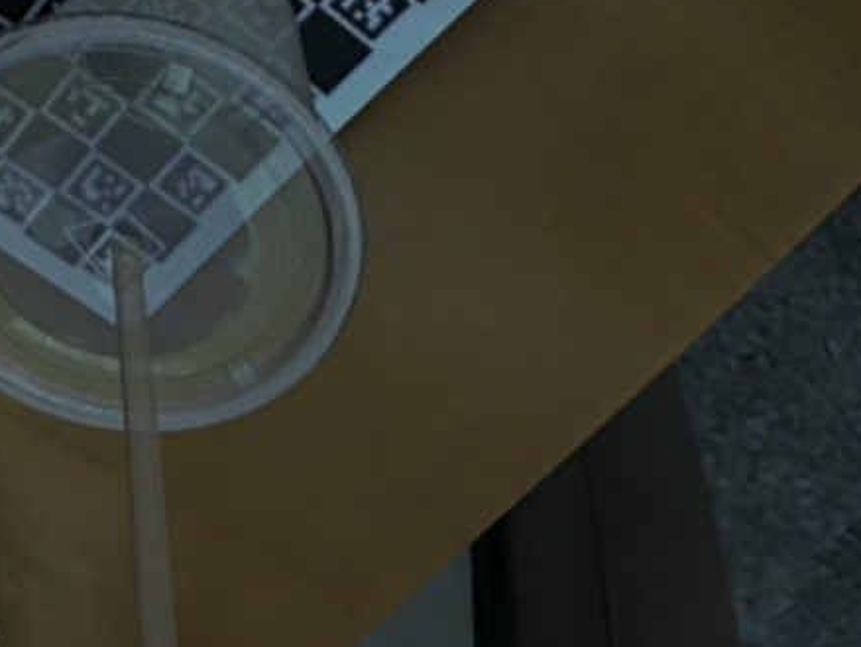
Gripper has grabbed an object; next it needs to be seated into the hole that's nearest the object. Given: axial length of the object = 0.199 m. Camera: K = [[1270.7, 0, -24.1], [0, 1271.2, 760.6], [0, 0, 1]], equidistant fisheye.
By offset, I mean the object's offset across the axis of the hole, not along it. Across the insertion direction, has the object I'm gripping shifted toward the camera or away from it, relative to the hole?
It has shifted toward the camera.
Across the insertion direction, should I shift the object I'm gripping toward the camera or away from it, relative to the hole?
I should shift it away from the camera.
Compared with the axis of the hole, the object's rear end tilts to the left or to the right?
right
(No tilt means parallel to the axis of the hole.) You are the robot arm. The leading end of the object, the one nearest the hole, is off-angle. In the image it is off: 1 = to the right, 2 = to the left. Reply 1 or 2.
2
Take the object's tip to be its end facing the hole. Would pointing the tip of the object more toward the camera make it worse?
Yes
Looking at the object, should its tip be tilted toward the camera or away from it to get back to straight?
away
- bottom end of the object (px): (125, 247)
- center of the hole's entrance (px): (110, 248)
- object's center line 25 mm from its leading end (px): (132, 328)
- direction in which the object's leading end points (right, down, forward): [0.02, -0.88, 0.47]
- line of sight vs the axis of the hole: 32 deg
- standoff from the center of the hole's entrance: 2.8 mm
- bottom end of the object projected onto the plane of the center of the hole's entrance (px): (127, 240)
